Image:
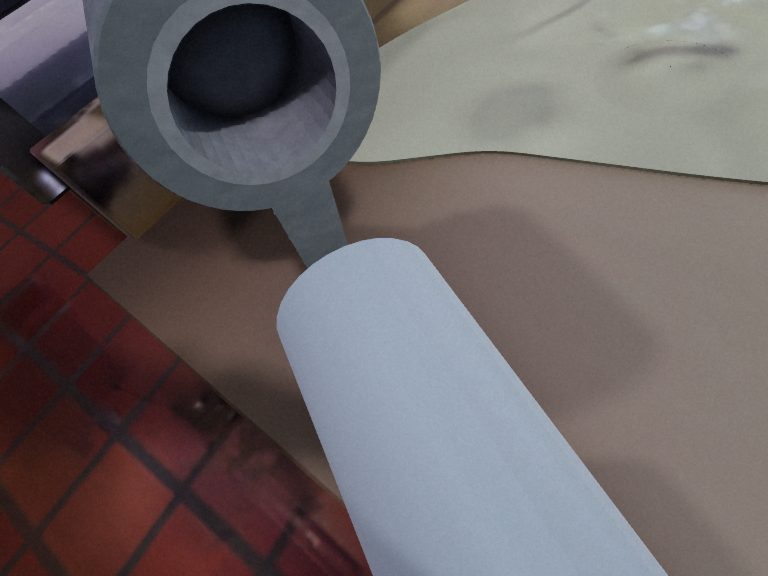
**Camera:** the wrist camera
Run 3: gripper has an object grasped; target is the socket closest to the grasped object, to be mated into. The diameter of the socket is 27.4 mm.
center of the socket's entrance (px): x=259, y=99
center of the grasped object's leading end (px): x=356, y=300
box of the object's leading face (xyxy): [275, 236, 428, 353]
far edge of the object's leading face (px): x=379, y=335
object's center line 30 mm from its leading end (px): x=467, y=497
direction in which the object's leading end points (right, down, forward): [-0.44, -0.69, 0.57]
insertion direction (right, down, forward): [-0.45, -0.69, 0.57]
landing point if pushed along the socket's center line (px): x=283, y=174
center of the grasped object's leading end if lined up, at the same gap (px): x=340, y=226
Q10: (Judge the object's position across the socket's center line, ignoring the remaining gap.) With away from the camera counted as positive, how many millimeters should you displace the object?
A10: -15.0 mm
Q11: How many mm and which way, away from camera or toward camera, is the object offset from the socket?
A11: 15.0 mm away from the camera.
